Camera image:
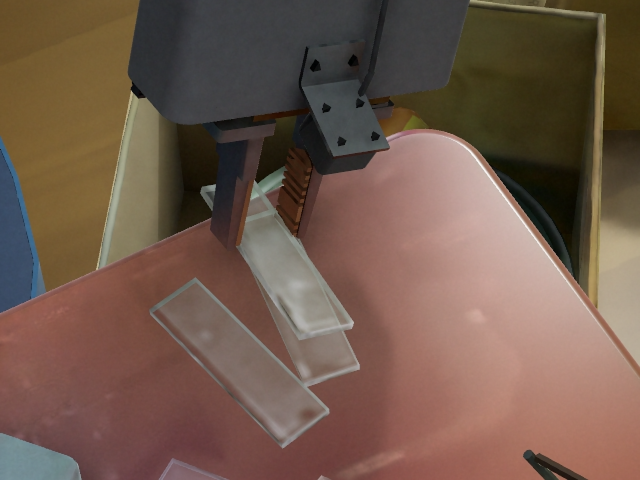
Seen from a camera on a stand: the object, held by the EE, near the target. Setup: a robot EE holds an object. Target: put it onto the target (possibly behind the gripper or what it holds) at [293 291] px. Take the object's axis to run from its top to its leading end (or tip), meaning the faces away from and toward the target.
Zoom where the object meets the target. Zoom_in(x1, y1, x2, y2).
zoom_in(120, 160, 440, 480)
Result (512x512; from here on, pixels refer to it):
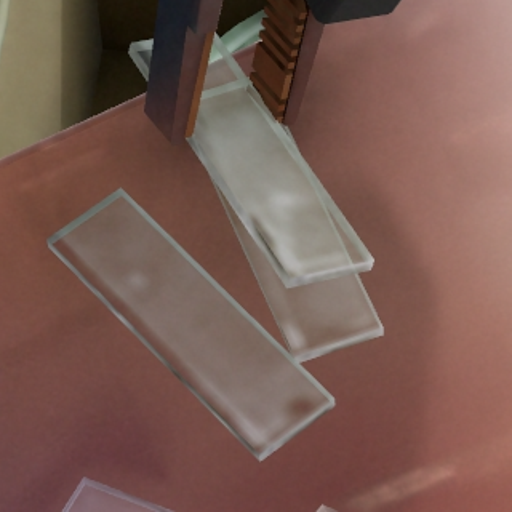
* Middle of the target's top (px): (277, 210)
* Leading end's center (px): (247, 159)
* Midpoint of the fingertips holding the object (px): (220, 116)
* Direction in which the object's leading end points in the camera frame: [-0.25, 0.73, 0.64]
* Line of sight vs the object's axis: 49 deg
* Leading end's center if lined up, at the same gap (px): (274, 167)
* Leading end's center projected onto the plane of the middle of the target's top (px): (250, 202)

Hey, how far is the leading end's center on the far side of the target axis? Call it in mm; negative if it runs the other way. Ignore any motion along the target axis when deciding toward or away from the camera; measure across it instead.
3

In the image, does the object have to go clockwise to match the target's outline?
Yes.

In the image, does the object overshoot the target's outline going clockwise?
No.

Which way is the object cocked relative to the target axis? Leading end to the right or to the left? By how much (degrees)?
17 deg left

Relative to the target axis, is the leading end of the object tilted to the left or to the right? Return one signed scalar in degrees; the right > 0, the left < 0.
-17

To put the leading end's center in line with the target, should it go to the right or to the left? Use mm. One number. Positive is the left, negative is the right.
-7

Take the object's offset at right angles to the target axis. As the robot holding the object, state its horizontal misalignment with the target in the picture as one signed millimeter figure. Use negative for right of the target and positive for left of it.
+7 mm

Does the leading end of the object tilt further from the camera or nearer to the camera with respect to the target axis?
Nearer

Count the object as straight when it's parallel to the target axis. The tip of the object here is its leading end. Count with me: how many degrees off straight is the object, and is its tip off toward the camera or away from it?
11 degrees, toward the camera.
